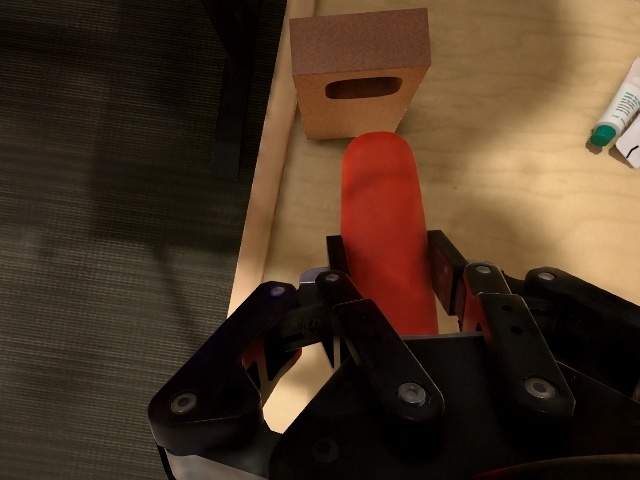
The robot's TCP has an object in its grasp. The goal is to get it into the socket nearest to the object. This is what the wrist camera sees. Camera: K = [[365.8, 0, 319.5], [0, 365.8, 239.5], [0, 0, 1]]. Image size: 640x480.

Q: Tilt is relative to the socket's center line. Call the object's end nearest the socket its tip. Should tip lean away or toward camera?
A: toward
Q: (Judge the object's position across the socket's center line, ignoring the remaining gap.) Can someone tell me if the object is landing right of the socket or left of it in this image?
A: It's landing right of it.
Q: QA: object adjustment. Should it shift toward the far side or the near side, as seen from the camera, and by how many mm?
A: Near side, 3 mm
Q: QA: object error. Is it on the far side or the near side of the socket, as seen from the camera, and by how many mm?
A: Far side, 3 mm
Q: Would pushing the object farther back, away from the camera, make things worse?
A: Yes
